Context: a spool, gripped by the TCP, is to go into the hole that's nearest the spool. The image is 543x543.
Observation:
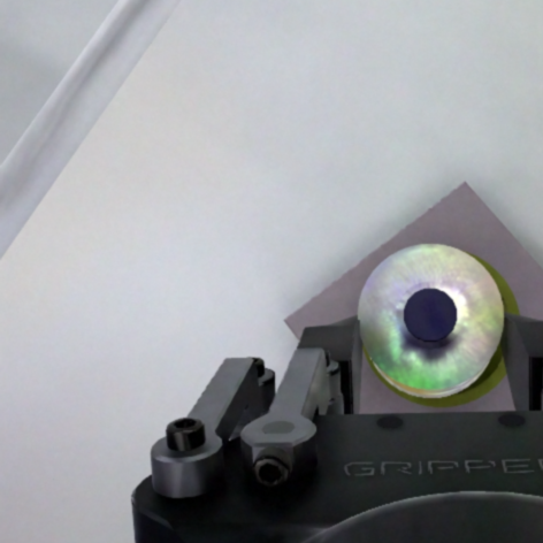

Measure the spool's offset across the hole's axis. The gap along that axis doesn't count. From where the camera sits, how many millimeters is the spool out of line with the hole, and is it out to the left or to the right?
3.0 mm, to the left
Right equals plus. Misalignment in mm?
-3.0 mm
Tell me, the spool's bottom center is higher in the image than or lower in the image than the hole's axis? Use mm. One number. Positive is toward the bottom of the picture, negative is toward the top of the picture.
3.5
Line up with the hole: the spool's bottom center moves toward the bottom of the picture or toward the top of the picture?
Up
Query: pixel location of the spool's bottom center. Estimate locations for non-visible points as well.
(430, 331)
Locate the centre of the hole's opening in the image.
(439, 324)
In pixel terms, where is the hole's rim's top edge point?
(437, 256)
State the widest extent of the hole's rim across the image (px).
141
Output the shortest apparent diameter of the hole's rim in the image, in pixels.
137
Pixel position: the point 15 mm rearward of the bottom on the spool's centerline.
(430, 323)
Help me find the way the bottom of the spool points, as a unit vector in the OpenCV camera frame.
[0.07, 0.31, 0.95]
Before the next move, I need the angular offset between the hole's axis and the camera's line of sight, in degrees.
11
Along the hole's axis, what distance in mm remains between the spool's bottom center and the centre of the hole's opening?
Can't tell exactly when looking along the axis: probably 0 to 16 mm. A side view would settle it.
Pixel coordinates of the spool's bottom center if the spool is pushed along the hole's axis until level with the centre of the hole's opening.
(429, 336)
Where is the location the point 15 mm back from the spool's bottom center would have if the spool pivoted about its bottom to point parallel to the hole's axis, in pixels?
(430, 321)
